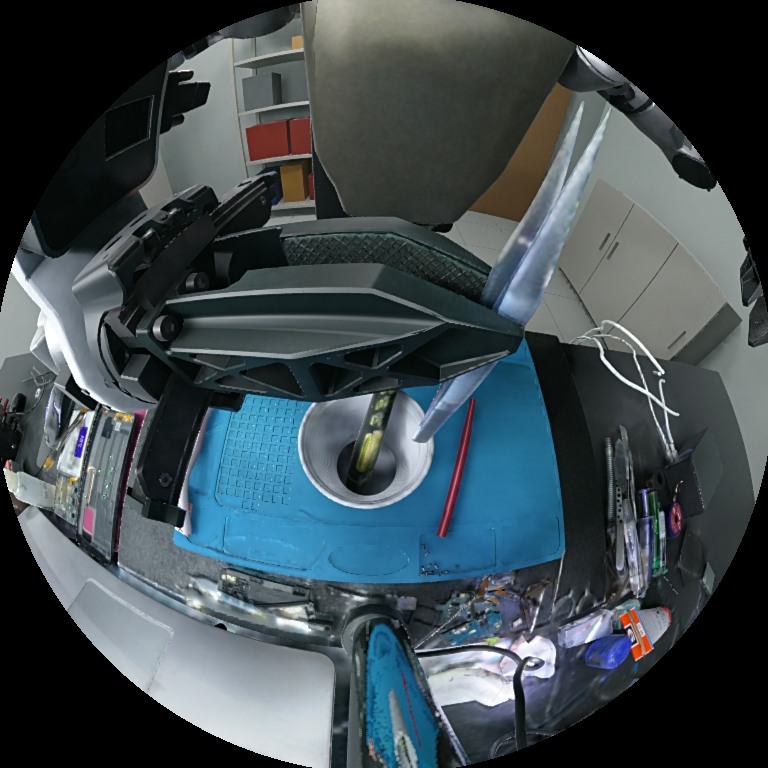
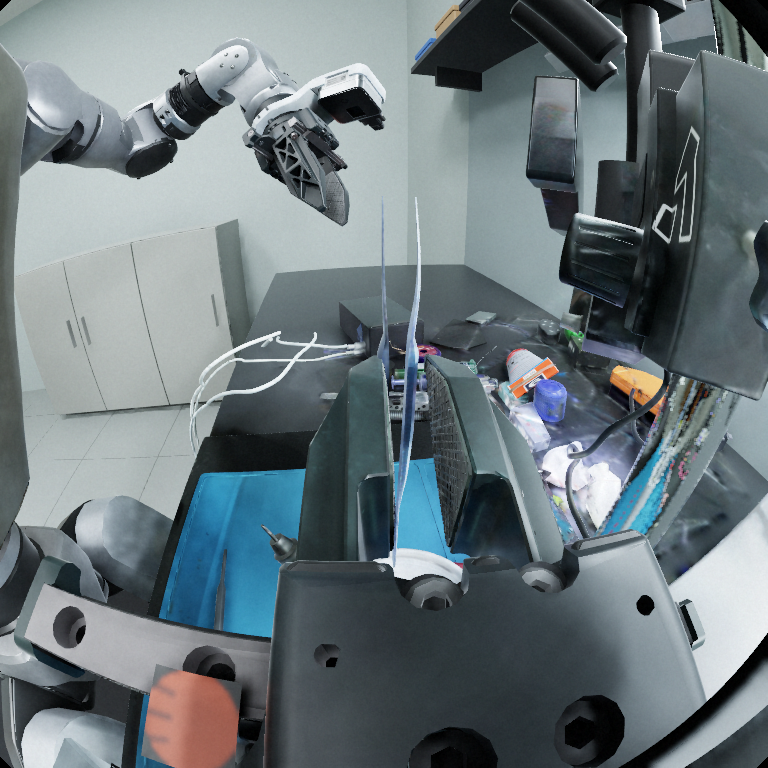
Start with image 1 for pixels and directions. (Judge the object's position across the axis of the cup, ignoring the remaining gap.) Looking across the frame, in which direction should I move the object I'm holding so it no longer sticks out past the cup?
To the left.

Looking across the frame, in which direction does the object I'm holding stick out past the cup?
To the right.
